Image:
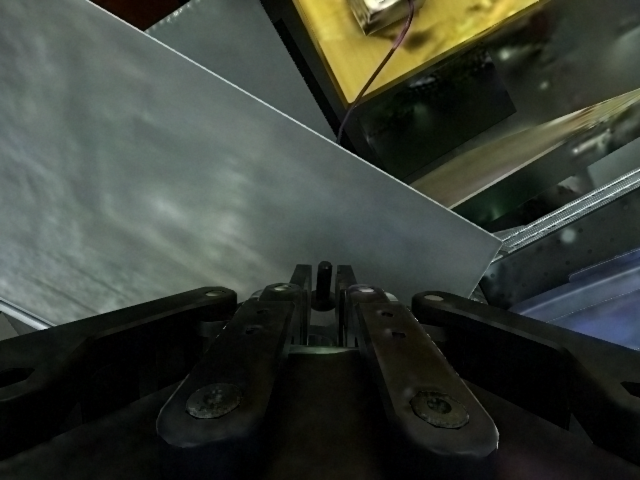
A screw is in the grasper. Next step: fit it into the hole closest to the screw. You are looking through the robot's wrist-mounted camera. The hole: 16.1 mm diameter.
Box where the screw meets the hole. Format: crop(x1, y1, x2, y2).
crop(240, 240, 390, 390)
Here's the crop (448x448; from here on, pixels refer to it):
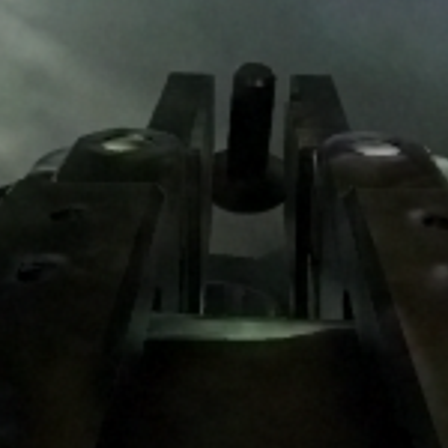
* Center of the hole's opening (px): x=220, y=307
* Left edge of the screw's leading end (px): x=205, y=196
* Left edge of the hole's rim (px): x=166, y=303
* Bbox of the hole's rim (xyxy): [166, 284, 274, 333]
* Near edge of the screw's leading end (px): x=242, y=223
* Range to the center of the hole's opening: 14.5 cm
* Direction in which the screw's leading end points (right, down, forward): [-0.06, 0.91, 0.41]
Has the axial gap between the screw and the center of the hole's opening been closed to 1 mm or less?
No
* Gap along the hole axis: 16.9 mm
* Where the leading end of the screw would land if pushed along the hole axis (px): x=235, y=308
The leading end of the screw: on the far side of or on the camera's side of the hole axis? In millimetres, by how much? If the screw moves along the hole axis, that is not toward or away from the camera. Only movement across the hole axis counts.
Far side, 0.2 mm
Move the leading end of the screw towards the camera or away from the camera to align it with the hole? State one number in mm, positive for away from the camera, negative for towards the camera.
-0.2
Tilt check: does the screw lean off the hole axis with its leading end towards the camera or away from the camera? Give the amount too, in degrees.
Away, 18°
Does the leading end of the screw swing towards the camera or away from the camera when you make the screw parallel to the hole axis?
Towards
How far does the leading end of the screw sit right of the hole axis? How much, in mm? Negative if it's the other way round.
2.3
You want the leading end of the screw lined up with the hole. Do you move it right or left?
Left
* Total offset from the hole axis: 2.3 mm
